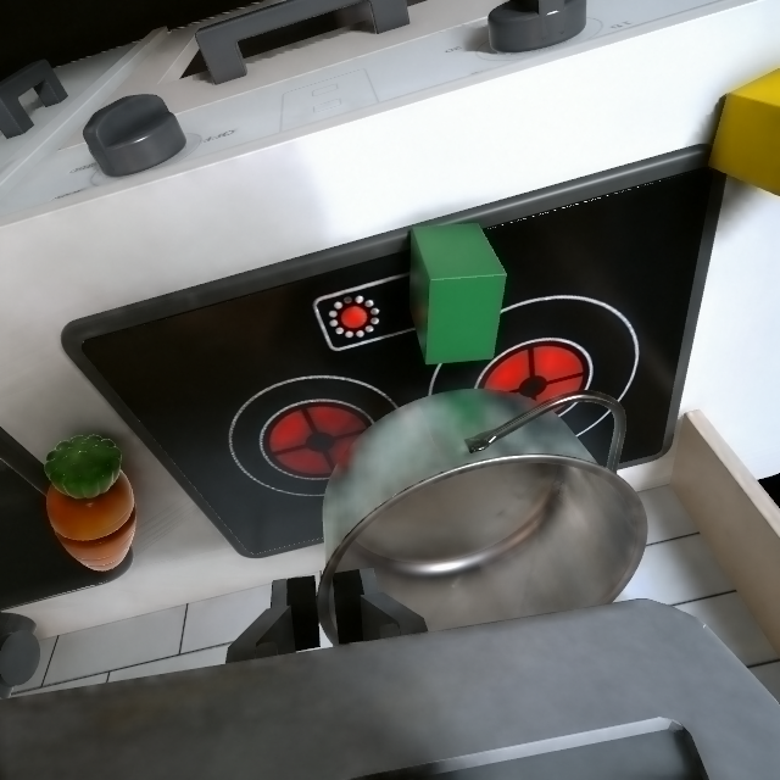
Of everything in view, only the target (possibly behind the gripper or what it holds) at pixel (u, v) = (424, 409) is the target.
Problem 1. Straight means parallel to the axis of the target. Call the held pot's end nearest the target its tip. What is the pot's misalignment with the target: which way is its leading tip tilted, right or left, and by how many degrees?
Left, 5 degrees
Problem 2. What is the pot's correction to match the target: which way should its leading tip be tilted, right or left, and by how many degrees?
Right, 5 degrees
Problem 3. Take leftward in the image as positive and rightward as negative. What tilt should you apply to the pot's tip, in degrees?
-5°
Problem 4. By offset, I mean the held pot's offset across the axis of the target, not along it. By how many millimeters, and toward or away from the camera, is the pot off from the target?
2.0 mm toward the camera.
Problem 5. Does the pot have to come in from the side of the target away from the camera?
No
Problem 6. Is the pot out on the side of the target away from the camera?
No
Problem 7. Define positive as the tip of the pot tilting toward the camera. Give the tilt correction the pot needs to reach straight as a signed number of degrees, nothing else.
7
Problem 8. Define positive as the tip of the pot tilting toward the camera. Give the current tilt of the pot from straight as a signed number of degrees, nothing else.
-7
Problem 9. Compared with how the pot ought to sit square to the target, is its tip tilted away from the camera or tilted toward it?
Away from the camera
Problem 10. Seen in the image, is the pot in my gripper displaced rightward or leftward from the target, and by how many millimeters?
Rightward, 2.2 mm
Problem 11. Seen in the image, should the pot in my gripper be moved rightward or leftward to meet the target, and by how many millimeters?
Leftward, 2.2 mm
